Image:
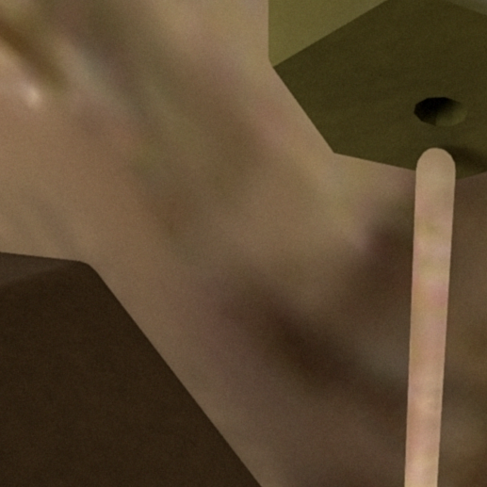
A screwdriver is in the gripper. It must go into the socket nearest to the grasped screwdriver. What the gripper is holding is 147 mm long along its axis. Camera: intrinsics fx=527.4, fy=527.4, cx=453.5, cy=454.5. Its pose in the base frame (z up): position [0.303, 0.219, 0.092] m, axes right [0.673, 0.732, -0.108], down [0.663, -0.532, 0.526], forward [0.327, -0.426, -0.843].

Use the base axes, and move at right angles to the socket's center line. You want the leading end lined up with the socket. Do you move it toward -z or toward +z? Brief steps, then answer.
Move to the right ≈ 0.2 mm, along [0.70, 0.70, -0.13]
Move away from the viewer ≈ -5.6 mm, along [0.23, -0.40, -0.89]
z: 0.2 × -0.13 + -5.6 × -0.89 = 5.0 mm
=> +z
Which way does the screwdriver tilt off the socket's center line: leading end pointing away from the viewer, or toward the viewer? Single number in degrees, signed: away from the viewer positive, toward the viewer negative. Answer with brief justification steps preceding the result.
If it were straight, the screwdriver would be seen about 65° from end-on
It's seen about 79° from end-on
Its tail end leans 79 - 65 = 14° away from the viewer, so its leading end points toward the viewer
=> -14
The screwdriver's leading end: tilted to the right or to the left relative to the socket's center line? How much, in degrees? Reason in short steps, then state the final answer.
Leading end at (436, 148)
30 mm back along its center line: (422, 434)
If it were straight, that would be at (428, 446)
The difference has a component of 6.9 px to the left
At about 8.91 px/mm, that's 6.9 / 8.91 = 0.8 mm
Its tail end leans asin(0.8 / 30) = 2° that way, so its leading end points to the right
=> Right, 2°
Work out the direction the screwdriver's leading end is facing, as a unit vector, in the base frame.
[-0.69, 0.69, -0.22]
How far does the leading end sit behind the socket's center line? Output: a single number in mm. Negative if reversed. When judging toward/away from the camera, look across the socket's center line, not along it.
5.6
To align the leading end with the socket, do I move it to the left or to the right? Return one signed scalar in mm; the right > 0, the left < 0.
0.2
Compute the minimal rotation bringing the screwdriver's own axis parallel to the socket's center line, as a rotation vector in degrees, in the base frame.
[-10, -9, 3]
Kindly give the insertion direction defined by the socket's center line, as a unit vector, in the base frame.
[-0.67, 0.59, -0.45]
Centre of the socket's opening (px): (440, 112)
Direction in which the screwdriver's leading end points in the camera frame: [0.07, -0.94, -0.33]
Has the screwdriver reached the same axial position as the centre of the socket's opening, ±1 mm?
Yes
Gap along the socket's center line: 0.5 mm
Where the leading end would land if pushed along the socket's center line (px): (437, 142)
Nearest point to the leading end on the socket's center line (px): (440, 118)
